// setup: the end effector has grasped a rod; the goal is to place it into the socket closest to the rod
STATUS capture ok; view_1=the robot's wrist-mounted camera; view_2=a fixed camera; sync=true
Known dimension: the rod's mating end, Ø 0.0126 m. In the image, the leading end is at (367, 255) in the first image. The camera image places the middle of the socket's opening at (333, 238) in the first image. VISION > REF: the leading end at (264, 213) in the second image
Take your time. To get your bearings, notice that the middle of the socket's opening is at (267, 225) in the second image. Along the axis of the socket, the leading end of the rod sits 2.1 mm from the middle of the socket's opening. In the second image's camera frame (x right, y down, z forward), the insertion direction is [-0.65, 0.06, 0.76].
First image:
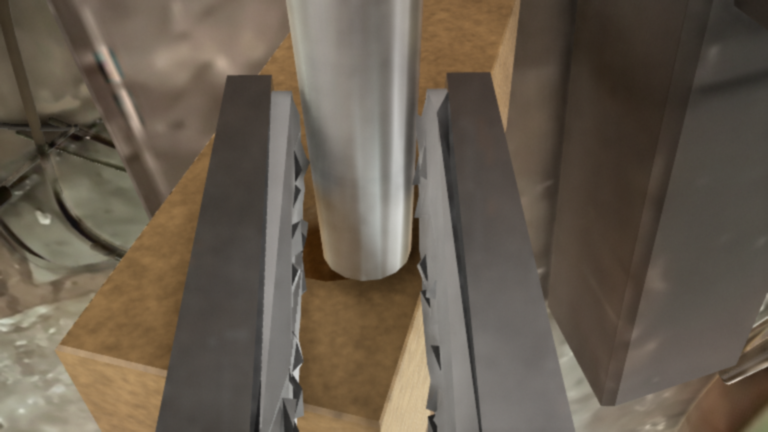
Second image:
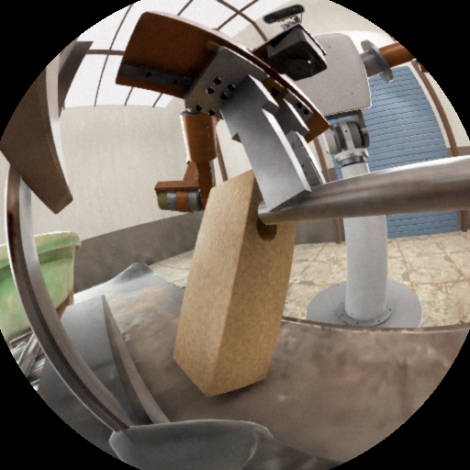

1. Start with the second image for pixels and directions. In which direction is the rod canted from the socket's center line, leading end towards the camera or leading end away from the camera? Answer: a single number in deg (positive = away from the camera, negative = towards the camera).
0.6

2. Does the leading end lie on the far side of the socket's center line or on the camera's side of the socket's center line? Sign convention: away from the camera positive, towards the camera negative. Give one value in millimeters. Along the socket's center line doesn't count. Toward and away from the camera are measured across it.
-3.6

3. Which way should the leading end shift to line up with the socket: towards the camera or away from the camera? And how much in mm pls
3.6 mm away

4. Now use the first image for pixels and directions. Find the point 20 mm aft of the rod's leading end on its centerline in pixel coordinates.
(361, 129)

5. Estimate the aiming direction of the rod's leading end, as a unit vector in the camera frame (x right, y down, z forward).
[0.02, 0.73, 0.69]

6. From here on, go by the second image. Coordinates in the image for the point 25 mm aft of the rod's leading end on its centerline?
(315, 203)

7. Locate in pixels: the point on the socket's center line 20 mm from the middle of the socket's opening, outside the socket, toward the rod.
(305, 221)

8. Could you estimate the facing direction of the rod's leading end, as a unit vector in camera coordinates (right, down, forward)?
[-0.64, 0.06, 0.77]

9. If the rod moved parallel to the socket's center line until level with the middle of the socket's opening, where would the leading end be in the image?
(260, 213)

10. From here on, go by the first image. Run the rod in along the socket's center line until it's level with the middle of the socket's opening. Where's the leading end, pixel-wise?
(368, 266)

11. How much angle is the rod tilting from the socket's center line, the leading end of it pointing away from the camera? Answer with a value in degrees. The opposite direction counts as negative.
-0.1

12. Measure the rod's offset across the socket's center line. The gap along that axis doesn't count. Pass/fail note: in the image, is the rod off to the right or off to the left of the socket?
Off to the right

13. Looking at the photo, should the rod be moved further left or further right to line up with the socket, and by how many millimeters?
Further left, 4.2 mm

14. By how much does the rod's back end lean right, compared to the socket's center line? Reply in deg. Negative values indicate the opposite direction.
0.6
